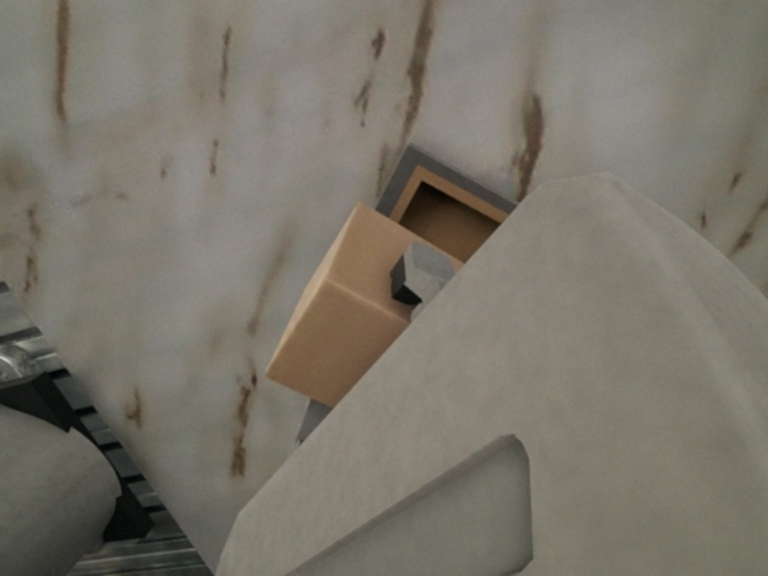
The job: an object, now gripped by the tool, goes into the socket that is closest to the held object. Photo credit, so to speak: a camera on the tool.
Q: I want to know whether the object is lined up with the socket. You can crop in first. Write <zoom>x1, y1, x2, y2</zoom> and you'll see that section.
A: <zoom>220, 90, 610, 480</zoom>
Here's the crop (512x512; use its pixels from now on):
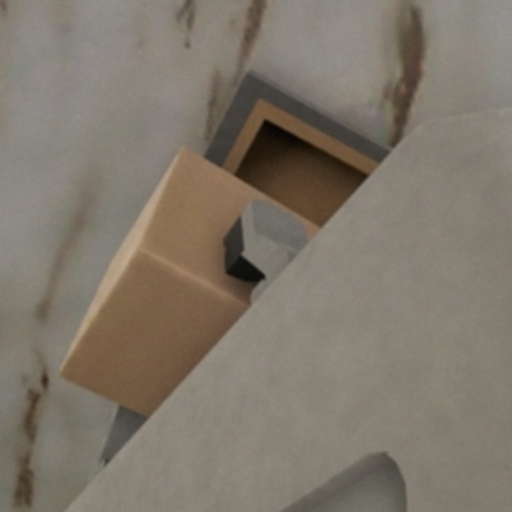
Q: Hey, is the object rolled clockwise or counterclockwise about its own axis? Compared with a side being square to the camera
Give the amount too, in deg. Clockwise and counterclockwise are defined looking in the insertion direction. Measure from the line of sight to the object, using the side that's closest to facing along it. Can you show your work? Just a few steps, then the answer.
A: Across its leading end, its midline runs from x=143, y=208 to x=279, y=284
Square to the camera, that would run from x=136, y=230 to x=291, y=265
So it's rolled about 20° clockwise
So: clockwise, 20 deg
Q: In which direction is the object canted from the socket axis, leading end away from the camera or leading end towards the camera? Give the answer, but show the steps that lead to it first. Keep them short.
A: Leading end at x=214, y=247
50 mm back along its center line: x=192, y=344
If it were straight, that would be at x=195, y=310
The difference has a component of 37.3 px away from the camera
At about 2.96 px/mm, that's 37.3 / 2.96 = 12.6 mm
Its tail end leans asin(12.6 / 50) = 15° that way, so its leading end points towards the camera
So: towards
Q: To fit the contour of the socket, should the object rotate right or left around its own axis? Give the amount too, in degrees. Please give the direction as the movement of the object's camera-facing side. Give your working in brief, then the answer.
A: Across its leading end, its midline runs from x=143, y=208 to x=279, y=284
Matched to the socket, that would run from x=140, y=213 to x=283, y=279
So it's rolled about 5° right
So: left, 5 deg
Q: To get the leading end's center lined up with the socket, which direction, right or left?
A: right
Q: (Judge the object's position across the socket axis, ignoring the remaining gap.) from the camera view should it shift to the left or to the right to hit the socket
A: to the right
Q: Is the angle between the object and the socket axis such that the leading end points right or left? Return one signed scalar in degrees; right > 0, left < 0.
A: 1
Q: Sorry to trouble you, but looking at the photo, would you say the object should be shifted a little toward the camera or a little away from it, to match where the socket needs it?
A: toward
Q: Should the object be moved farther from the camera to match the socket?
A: No
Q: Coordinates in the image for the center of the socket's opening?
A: x=292, y=220
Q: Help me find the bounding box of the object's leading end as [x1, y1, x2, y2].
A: [111, 143, 328, 328]
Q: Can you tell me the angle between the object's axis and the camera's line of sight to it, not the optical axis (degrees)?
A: 36 deg
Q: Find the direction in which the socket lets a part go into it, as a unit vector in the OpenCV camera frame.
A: [0.11, -0.38, 0.92]
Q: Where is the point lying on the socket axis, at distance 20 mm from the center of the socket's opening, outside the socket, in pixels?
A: x=294, y=236
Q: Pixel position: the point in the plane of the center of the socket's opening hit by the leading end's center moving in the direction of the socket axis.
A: x=221, y=222
